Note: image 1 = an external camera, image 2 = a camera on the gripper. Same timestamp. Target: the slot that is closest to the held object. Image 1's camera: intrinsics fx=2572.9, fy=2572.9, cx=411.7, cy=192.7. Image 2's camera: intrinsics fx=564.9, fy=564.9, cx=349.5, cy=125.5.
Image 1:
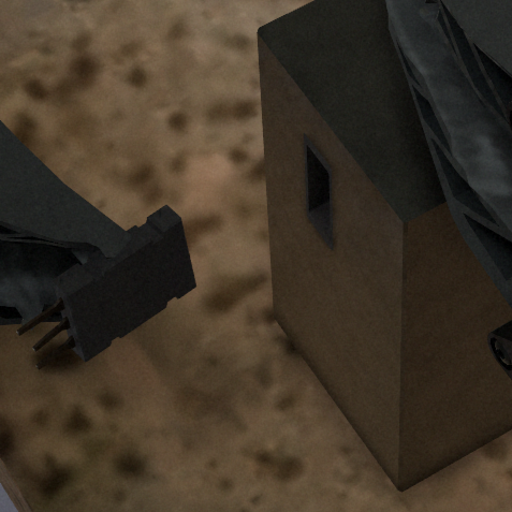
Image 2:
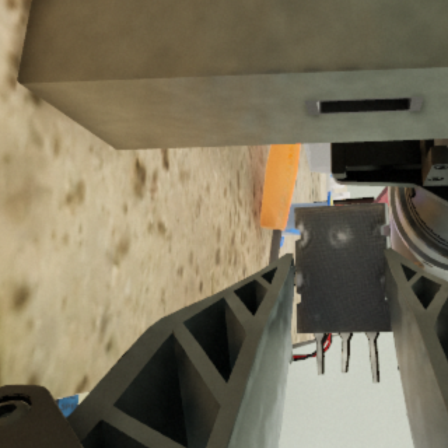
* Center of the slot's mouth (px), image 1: (318, 193)
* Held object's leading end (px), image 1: (182, 246)
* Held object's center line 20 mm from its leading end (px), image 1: (93, 305)
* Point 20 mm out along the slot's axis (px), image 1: (224, 242)
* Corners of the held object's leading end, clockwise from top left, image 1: (165, 203), (182, 218), (197, 287), (181, 272)
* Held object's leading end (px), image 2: (341, 205)
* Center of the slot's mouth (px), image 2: (364, 105)
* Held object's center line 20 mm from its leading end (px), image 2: (344, 303)
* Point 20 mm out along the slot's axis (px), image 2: (367, 187)
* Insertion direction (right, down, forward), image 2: [-0.03, -0.94, 0.33]
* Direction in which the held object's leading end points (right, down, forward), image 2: [-0.04, -0.98, 0.20]
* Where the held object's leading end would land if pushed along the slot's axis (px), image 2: (338, 96)
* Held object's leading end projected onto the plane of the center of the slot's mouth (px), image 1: (299, 184)
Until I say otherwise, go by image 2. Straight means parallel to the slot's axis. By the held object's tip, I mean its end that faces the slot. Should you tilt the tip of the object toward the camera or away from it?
away
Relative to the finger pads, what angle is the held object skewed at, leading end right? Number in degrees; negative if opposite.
0
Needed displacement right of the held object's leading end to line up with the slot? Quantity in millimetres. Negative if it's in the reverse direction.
5.8
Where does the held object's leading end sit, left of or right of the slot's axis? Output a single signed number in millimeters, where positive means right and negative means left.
-5.8
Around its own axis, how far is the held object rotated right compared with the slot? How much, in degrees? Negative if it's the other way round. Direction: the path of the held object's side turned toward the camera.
-9
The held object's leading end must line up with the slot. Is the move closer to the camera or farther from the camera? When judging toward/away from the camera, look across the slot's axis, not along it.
Farther
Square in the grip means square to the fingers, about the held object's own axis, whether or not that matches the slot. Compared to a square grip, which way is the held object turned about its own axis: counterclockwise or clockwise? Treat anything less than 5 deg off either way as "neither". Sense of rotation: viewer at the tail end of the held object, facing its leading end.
Counterclockwise
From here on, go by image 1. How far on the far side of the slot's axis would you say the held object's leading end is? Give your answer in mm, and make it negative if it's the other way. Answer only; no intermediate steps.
8.3
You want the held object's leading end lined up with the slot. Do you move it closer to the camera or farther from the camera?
Closer
